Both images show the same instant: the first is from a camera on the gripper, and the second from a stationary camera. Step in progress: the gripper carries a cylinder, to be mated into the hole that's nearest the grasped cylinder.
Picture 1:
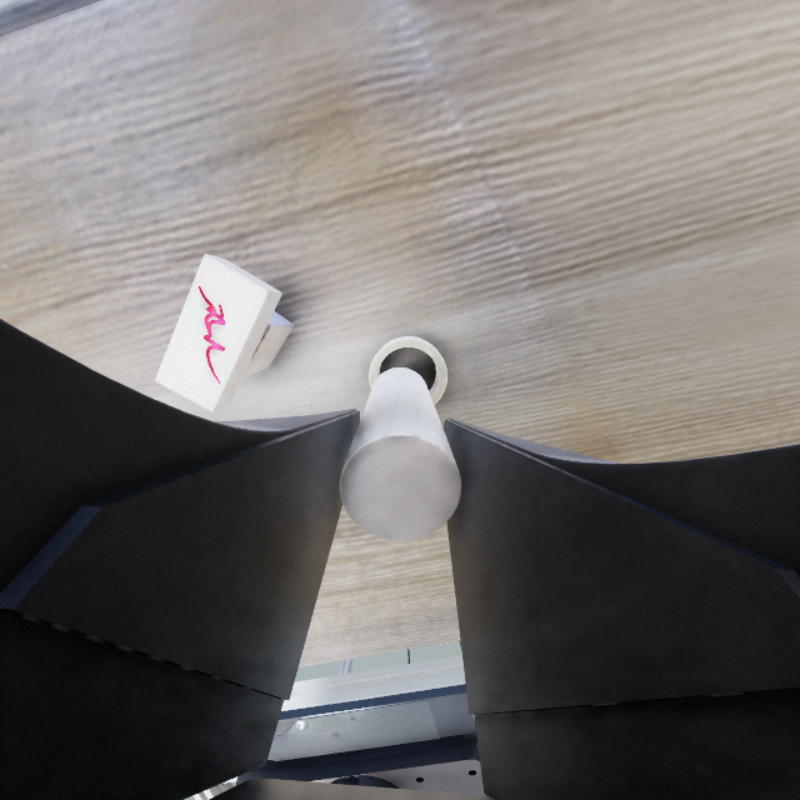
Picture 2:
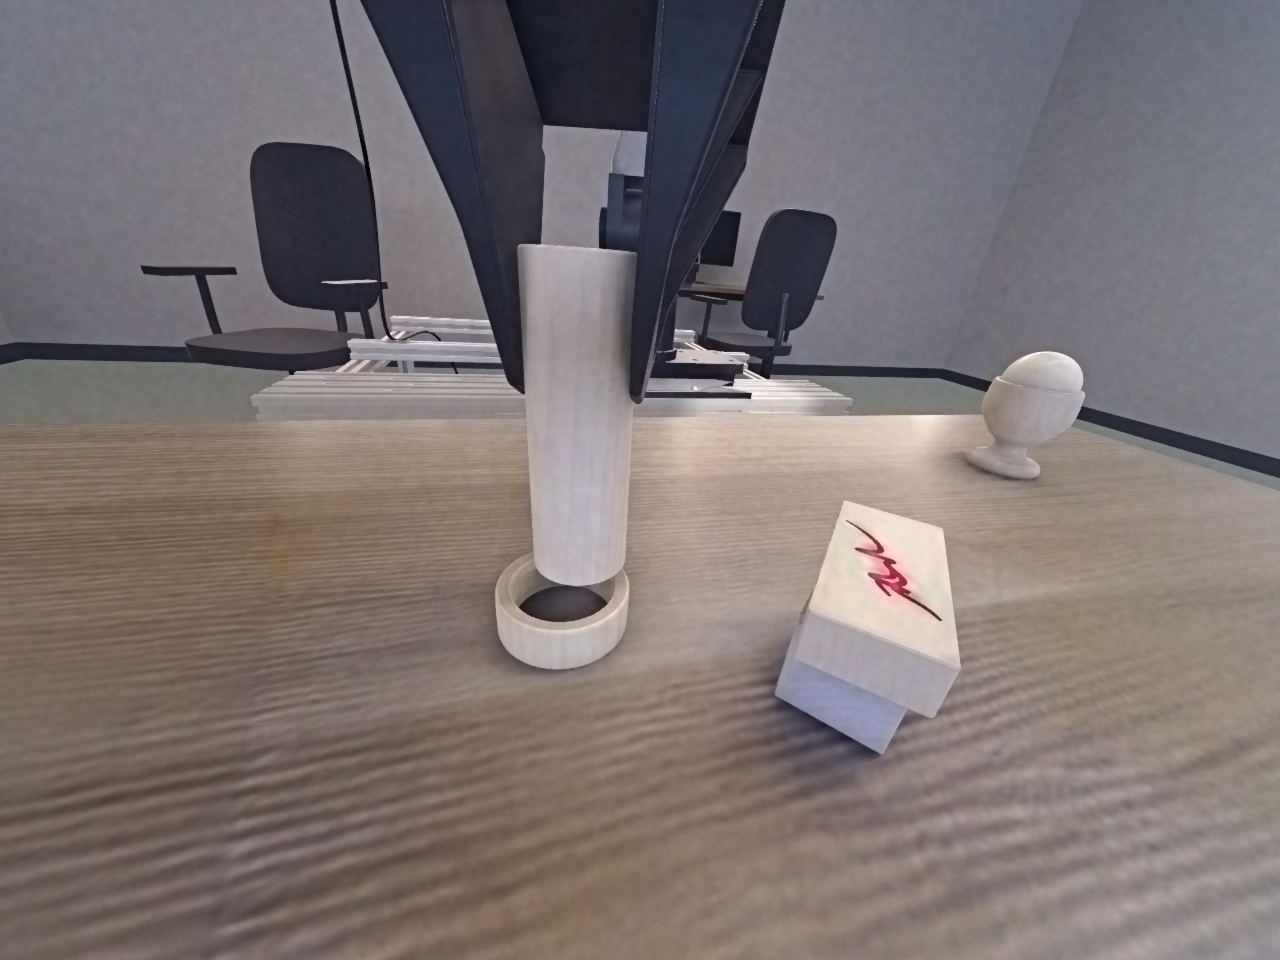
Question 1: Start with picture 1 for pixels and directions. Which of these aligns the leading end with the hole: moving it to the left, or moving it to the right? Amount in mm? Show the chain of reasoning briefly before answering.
Leading end at [399, 395], hole at [408, 378]
Gap along the axis ≈ 4.3 mm
Pushed straight in, it lands at [400, 393]
Its miss has a component of 8.0 px to the left
Scale that way ≈ 1.86 px/mm
Offset = 8.0 / 1.86 = 4.3 mm
Answer: right, 4.3 mm
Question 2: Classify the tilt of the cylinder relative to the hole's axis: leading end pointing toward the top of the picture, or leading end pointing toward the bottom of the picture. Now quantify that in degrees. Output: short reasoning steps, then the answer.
Leading end at [399, 395]
50 mm back along its center line: [399, 430]
If it were straight, that would be at [397, 428]
The difference has a component of 1.2 px toward the bottom of the picture
At about 2.53 px/mm, that's 1.2 / 2.53 = 0.5 mm
Its rear end leans asin(0.5 / 50) = 1° that way, so its leading end points toward the top of the picture
Answer: up, 1°
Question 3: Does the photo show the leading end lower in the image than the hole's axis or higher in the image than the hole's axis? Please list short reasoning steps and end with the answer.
Leading end at [399, 395], hole at [408, 378]
Gap along the axis ≈ 4.3 mm
Pushed straight in, it lands at [400, 393]
Its miss has a component of 15.4 px toward the bottom of the picture
Scale that way ≈ 1.82 px/mm
Offset = 15.4 / 1.82 = 8.5 mm
Answer: lower
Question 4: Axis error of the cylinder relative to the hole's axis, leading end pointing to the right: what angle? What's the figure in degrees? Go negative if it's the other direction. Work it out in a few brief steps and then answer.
Leading end at [399, 395]
50 mm back along its center line: [399, 430]
If it were straight, that would be at [397, 428]
The difference has a component of 2.4 px to the right
At about 2.69 px/mm, that's 2.4 / 2.69 = 0.9 mm
Its rear end leans asin(0.9 / 50) = 1° that way, so its leading end points to the left
Answer: -1
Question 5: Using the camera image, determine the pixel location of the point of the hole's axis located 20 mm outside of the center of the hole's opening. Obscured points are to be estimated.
[408, 386]
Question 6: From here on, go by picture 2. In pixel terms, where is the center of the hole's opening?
[564, 582]
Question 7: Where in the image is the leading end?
[580, 556]
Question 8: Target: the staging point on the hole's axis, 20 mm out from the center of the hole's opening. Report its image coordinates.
[564, 530]
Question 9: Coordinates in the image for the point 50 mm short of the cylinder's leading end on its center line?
[580, 412]
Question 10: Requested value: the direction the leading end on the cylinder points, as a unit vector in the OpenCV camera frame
[-0.06, 0.90, 0.43]
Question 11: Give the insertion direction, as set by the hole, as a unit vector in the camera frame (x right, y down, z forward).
[-0.08, 0.89, 0.44]
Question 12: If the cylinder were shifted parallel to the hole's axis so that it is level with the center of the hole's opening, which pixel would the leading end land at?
[580, 567]
